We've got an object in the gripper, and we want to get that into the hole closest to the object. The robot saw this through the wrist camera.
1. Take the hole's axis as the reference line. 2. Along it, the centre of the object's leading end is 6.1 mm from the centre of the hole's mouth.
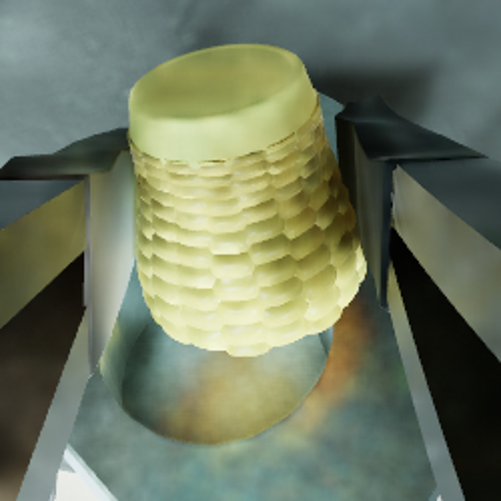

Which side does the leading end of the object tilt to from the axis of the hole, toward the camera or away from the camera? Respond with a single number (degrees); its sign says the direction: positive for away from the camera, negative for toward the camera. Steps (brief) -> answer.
Leading end at [256, 269]
30 mm back along its center line: [225, 120]
If it were straight, that would be at [246, 152]
The difference has a component of 41.7 px away from the camera
At about 4.87 px/mm, that's 41.7 / 4.87 = 8.6 mm
Its tail end leans asin(8.6 / 30) = 17° that way, so its leading end points toward the camera
=> -17
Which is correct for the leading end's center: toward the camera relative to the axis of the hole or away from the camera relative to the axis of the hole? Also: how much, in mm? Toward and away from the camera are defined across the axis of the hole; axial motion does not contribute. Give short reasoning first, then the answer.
Leading end at [256, 269], hole at [215, 318]
Gap along the axis ≈ 6.1 mm
Pushed straight in, it lands at [257, 288]
Its miss has a component of 22.9 px away from the camera
Scale that way ≈ 5.15 px/mm
Offset = 22.9 / 5.15 = 4.4 mm
=> away, 4.4 mm
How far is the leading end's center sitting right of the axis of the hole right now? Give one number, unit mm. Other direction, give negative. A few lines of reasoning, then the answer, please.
Leading end at [256, 269], hole at [215, 318]
Gap along the axis ≈ 6.1 mm
Pushed straight in, it lands at [257, 288]
Its miss has a component of 45.0 px right
Scale that way ≈ 5.68 px/mm
Offset = 45.0 / 5.68 = 7.9 mm
=> 7.9
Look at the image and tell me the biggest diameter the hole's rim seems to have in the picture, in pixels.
241 px
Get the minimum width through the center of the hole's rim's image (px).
217 px
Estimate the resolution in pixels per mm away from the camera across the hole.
5.3
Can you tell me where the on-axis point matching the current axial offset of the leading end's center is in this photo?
[212, 299]
